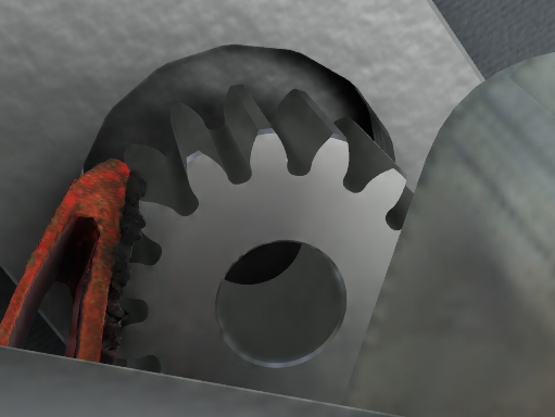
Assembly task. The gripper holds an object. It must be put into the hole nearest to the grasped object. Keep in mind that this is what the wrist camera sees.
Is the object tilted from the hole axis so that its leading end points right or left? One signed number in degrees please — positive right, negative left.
-2.5
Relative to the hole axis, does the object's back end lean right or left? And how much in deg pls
right, 2.5°
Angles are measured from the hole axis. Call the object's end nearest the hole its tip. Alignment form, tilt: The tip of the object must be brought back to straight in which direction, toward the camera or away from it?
The tip must be brought back 1.9° toward the camera.
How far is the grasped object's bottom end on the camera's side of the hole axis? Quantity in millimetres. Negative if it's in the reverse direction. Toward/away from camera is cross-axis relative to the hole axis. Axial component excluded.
-3.0
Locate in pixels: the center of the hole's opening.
(242, 202)
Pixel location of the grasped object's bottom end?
(250, 231)
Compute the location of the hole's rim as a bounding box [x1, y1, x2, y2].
[79, 46, 398, 353]
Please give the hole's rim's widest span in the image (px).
324 px
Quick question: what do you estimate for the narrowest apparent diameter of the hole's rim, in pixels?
302 px
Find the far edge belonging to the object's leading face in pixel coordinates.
(290, 367)
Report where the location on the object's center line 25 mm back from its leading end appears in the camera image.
(281, 303)
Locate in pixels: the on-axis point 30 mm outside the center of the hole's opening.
(269, 294)
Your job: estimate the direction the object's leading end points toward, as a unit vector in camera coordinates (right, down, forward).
[-0.15, -0.14, 0.98]
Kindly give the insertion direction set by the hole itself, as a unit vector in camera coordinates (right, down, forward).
[-0.12, -0.18, 0.98]
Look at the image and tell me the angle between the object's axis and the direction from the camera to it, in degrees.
21.2°
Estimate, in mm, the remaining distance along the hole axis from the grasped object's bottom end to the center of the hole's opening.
3.8 mm
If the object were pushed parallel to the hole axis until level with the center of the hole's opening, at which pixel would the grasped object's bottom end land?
(247, 221)
